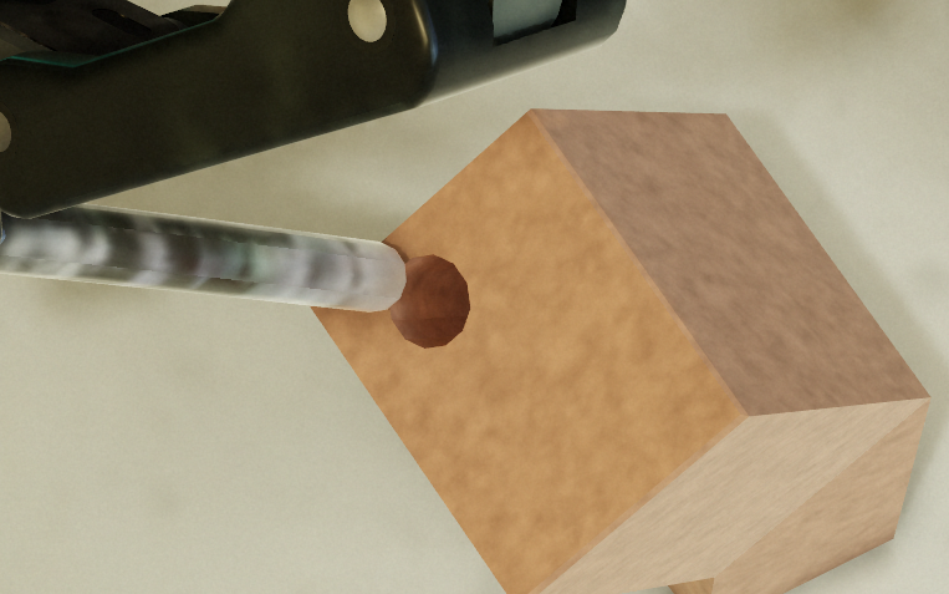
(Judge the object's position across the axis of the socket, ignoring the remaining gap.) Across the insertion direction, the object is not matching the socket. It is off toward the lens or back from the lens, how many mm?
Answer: Back from the lens, 4.4 mm.
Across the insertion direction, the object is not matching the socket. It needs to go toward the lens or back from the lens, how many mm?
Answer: Toward the lens, 4.4 mm.
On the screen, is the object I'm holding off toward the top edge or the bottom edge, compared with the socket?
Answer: top
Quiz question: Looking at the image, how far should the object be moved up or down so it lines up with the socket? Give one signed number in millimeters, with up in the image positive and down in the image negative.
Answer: -3.1 mm
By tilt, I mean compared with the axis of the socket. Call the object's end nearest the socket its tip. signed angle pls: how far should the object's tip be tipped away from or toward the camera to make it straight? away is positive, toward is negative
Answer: +2°
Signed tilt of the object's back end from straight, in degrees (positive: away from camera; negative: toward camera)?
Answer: +2°
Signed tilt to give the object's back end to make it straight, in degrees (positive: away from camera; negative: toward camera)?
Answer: -2°
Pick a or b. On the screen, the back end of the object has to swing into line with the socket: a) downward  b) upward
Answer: a
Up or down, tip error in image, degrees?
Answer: Down 4°
